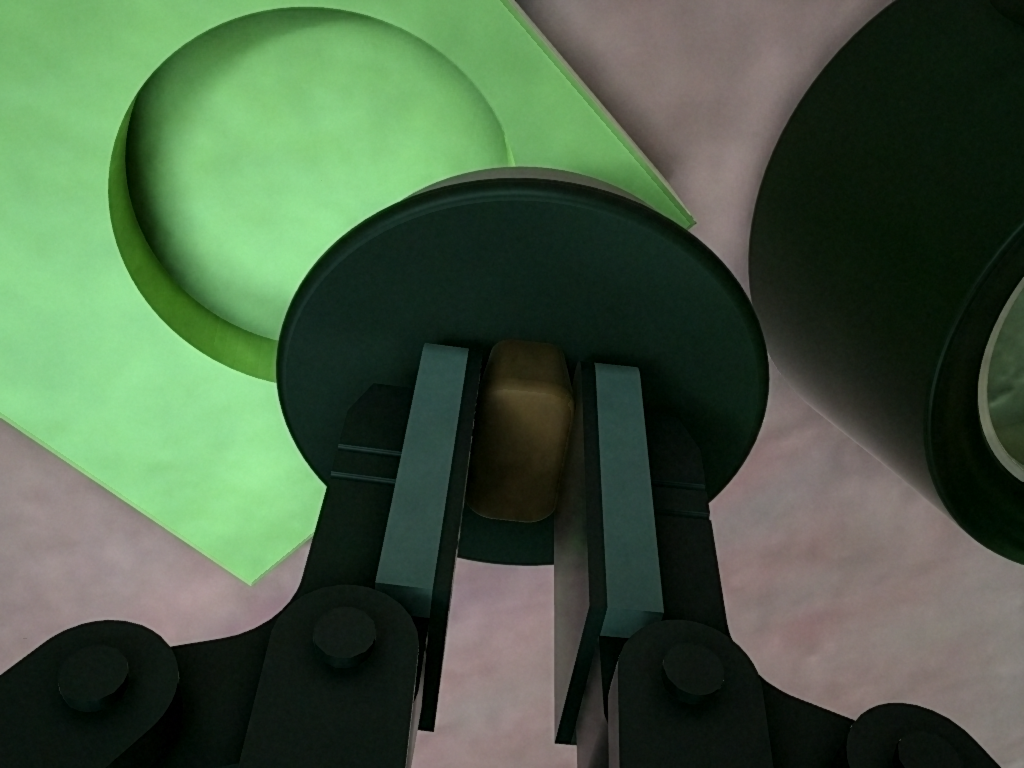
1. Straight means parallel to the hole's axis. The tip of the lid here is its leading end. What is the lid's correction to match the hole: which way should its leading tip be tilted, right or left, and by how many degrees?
Left, 10 degrees
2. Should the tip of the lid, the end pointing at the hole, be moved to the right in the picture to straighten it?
No
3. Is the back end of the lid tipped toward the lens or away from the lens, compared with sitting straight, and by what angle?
Away from the lens, 7°
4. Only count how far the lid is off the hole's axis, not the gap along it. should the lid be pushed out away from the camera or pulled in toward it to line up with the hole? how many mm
pulled in toward the camera, 7.0 mm
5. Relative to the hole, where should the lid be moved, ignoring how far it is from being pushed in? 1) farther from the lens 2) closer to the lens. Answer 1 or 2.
2
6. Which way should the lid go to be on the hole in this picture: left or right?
left
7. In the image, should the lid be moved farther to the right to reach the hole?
No
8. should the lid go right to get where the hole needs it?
no
